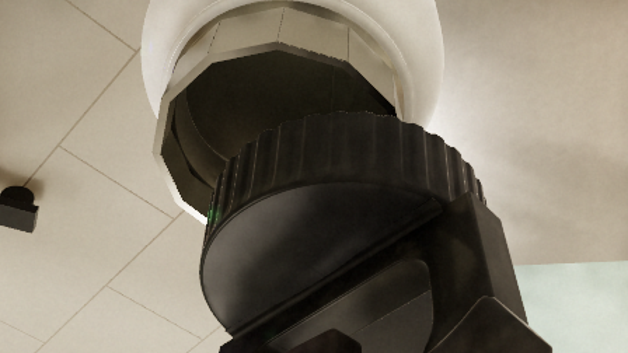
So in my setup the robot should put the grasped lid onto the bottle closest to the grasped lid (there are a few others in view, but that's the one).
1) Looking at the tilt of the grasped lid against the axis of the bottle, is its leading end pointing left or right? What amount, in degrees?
left, 0.8°
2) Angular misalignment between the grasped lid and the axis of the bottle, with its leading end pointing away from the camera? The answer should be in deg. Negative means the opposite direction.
-4.1
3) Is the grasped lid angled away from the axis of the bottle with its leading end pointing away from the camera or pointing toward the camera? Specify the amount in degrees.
toward, 4.1°
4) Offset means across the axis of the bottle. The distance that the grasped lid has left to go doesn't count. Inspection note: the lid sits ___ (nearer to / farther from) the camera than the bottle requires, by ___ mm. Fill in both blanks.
Farther from, 12.9 mm
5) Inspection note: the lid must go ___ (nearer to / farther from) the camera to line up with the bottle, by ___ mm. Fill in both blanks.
Nearer to, 12.9 mm
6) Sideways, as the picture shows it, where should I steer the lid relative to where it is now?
Further left
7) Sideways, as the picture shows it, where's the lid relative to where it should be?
Too far right
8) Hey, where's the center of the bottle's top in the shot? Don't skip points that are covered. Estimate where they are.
x=280, y=157
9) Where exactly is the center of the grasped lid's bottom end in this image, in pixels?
x=349, y=221
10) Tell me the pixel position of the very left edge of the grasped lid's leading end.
x=209, y=212
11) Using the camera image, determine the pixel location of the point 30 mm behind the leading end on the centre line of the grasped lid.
x=348, y=318
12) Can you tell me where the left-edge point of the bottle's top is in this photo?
x=151, y=146
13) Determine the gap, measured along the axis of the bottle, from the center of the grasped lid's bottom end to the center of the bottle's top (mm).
7.0 mm
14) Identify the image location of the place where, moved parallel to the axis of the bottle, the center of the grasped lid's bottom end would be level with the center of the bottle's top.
x=349, y=204
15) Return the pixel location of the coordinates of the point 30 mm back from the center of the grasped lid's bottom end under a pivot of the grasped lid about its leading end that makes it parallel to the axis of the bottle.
x=347, y=311
